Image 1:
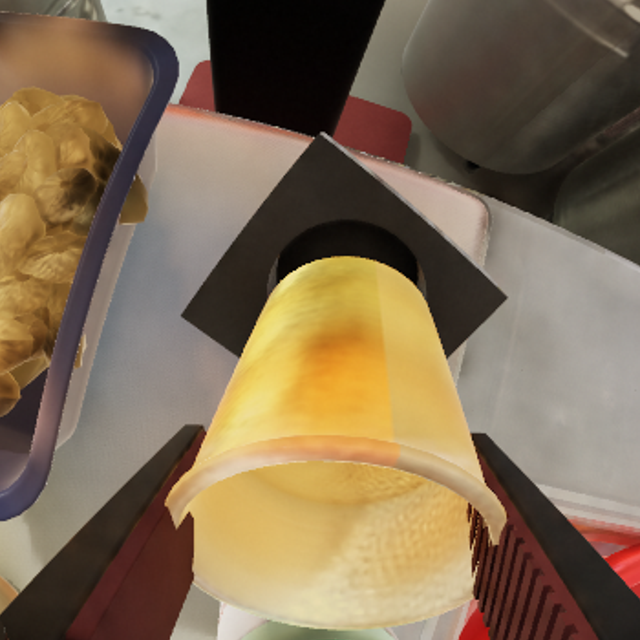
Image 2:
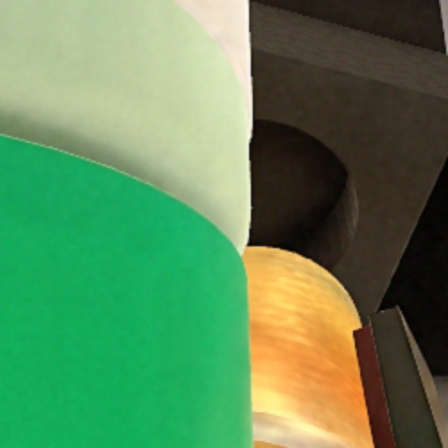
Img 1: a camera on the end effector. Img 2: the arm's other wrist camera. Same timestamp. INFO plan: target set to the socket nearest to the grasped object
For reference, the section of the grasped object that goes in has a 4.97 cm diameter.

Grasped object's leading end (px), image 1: [346, 329]
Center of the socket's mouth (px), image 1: [346, 298]
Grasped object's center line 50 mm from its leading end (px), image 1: [339, 472]
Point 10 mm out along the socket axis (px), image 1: [346, 308]
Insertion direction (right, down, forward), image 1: [0.03, -0.50, 0.86]
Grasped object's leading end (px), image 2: [258, 336]
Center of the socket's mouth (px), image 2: [250, 217]
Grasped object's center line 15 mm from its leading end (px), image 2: [253, 374]
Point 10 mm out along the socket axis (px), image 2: [250, 239]
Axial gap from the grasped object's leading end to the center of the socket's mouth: 40.4 mm
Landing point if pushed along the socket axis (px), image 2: [257, 232]
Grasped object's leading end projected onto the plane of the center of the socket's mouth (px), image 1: [347, 284]
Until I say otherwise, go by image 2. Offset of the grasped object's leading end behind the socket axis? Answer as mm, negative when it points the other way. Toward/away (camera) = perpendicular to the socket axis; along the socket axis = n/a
4.8
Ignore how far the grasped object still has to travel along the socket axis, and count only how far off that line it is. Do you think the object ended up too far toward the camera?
No
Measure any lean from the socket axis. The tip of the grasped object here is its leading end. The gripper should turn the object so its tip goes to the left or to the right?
So the tip goes to the left.
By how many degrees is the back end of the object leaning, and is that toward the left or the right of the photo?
4°, toward the left.
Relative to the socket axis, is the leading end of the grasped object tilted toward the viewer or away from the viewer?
Away
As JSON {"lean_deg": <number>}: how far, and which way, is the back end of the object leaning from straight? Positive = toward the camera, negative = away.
{"lean_deg": 12}
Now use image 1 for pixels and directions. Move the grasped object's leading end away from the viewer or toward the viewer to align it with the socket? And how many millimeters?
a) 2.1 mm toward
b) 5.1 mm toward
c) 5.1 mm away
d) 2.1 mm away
c
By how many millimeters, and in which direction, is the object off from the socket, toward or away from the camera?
5.1 mm toward the camera
